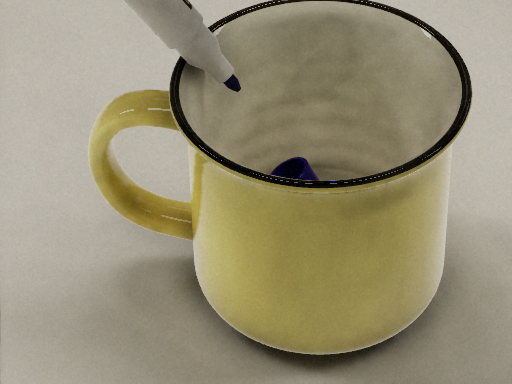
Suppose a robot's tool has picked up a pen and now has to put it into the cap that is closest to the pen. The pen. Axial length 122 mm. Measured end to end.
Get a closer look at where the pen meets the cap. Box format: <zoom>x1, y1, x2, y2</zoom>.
<zoom>130, 10, 360, 240</zoom>
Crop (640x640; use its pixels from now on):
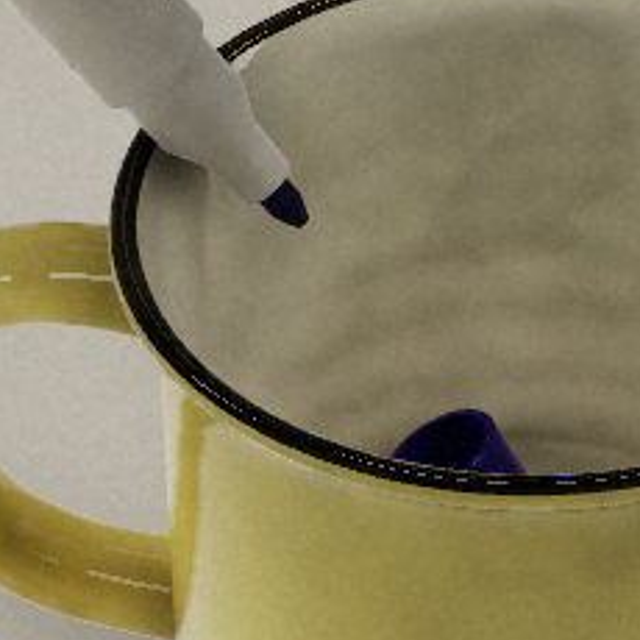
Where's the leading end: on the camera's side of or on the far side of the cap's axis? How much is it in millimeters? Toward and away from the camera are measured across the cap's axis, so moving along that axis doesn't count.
2.8 mm to the far side
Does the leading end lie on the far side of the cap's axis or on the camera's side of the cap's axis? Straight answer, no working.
Far side
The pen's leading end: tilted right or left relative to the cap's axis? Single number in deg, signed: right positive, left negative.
+8
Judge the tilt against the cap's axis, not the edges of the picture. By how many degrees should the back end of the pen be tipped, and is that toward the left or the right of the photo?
8°, toward the right.
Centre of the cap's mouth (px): (438, 451)
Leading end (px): (305, 224)
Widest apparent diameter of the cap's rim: 107 px
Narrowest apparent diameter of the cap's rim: 53 px
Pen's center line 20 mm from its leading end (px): (199, 110)
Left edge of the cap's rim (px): (393, 481)
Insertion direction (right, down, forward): [0.49, 0.71, 0.50]
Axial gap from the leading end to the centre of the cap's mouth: 34.6 mm
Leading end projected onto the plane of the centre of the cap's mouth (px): (443, 434)
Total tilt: 9°
